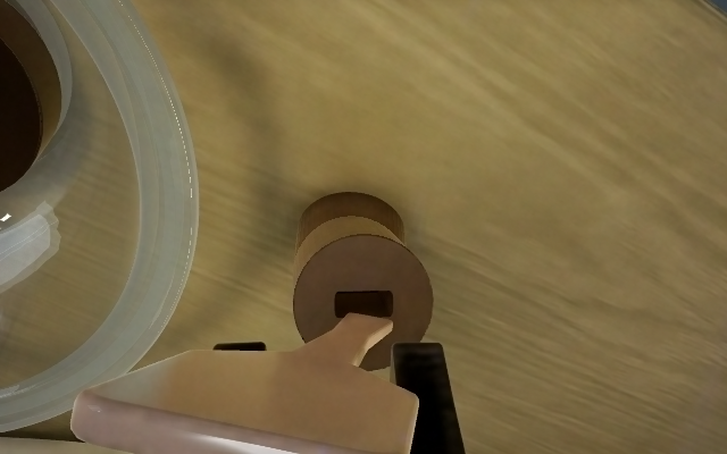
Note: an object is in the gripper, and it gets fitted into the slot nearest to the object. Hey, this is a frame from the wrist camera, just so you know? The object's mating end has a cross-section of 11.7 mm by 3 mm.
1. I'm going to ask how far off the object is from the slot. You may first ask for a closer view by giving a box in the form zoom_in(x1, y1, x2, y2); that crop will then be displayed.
zoom_in(300, 250, 430, 380)
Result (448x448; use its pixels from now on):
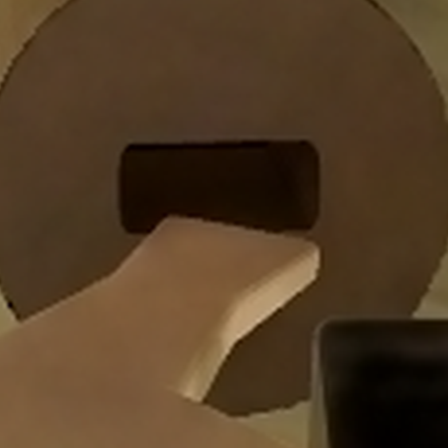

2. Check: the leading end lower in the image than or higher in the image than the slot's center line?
Lower

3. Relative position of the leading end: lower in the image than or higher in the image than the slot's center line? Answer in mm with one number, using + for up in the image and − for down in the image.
-0.7

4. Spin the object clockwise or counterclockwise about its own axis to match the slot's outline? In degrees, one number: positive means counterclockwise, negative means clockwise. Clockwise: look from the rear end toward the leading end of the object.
11

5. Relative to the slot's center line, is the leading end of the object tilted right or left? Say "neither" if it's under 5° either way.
Right

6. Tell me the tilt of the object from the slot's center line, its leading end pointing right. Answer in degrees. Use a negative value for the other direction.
9

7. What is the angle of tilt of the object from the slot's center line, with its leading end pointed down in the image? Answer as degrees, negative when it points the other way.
11

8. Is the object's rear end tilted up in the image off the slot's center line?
Yes
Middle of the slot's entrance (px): (219, 187)
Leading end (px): (240, 247)
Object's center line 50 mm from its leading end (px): (185, 297)
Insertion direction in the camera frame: [-0.09, -0.12, 0.99]
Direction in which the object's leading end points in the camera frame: [0.07, 0.07, 1.00]
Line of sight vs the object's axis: 5°

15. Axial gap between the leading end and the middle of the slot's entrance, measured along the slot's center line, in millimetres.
Can't tell exactly from nearly end-on: probably 10 to 32 mm. A look from the side would help.
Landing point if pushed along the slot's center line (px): (219, 196)
